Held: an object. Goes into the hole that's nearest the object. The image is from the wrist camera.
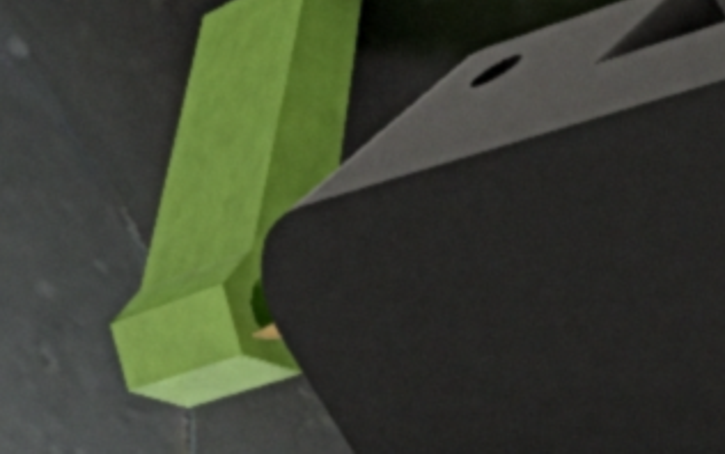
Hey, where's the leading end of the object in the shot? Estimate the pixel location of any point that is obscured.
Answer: (254, 335)
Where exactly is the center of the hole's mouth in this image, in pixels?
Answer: (281, 303)
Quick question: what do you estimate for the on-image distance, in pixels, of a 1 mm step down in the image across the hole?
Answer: 7.6
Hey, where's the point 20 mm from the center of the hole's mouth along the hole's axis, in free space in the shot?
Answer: (372, 273)
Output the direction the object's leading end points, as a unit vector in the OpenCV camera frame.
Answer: [-0.71, 0.27, 0.65]
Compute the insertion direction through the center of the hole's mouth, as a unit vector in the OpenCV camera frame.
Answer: [-0.70, 0.32, 0.64]
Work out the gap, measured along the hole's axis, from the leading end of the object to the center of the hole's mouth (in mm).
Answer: 1.0 mm
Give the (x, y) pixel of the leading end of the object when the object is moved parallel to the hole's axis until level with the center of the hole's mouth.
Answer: (249, 336)
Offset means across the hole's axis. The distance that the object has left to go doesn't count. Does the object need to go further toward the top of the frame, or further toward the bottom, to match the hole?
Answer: Further toward the top
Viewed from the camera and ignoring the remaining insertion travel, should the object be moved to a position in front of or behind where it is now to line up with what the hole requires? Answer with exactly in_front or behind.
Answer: behind
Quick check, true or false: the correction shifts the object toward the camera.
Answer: False
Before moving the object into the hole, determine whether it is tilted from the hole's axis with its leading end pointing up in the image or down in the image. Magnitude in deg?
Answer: Unclear from this view: probably between 21.0° up and 8.0° down. A closer look or another angle would help.
